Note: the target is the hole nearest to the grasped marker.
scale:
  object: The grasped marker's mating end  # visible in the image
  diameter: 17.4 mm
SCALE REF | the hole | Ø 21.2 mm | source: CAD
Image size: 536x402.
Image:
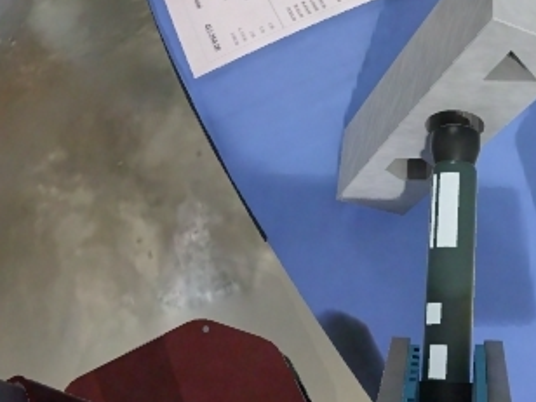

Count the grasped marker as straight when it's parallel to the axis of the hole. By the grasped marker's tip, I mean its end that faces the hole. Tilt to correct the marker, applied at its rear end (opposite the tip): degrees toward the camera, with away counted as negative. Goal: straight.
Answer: 10°
